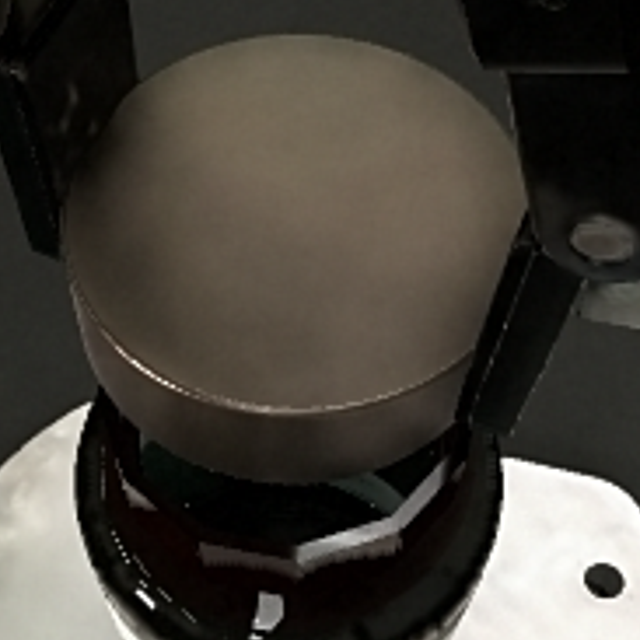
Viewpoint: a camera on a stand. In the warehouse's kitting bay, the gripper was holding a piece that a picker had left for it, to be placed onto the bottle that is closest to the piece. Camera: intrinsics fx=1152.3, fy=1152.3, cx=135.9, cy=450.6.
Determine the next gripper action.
Shift the piece 11.3 mm nearer to the camera. Then guide it straight on.
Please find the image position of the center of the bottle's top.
(285, 381)
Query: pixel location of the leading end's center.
(288, 293)
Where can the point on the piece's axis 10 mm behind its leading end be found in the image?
(291, 247)
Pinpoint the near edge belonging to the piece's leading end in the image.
(285, 485)
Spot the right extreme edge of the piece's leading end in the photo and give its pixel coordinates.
(503, 296)
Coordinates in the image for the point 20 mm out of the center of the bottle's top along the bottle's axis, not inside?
(286, 295)
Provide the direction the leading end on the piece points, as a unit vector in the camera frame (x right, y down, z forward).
[0.07, 0.44, 0.90]
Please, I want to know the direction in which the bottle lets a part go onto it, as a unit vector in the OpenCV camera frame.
[0.11, 0.43, 0.90]
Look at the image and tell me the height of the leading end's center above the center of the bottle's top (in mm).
2.9 mm
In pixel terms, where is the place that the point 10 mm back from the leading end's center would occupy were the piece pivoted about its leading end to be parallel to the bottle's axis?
(288, 248)
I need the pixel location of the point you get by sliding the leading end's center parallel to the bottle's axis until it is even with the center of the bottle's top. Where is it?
(287, 305)
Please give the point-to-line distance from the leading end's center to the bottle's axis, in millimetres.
11.3 mm
